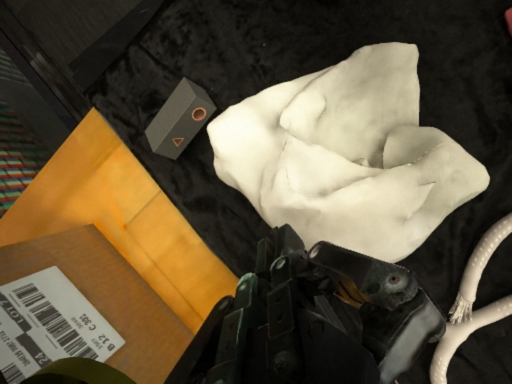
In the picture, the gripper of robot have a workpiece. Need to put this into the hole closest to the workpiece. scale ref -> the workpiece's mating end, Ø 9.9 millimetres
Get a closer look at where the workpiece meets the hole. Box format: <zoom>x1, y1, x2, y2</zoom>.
<zoom>160, 50, 360, 250</zoom>
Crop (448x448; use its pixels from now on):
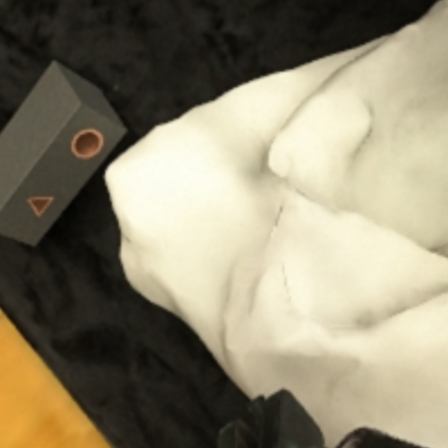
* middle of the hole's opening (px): [87, 143]

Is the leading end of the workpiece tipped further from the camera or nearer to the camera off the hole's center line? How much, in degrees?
Unclear from this view: probably between 27° nearer and 7° further. I'd look again from closer, or from another side.
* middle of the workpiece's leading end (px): [254, 398]
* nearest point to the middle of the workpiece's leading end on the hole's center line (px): [245, 401]

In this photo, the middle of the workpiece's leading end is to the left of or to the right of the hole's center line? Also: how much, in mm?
right, 2.9 mm

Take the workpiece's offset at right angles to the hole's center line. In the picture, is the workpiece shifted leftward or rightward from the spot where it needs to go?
It's shifted rightward.
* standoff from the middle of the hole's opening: 140.0 mm
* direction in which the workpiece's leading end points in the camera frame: [-0.52, -0.84, 0.16]
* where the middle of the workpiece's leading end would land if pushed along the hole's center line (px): [94, 143]
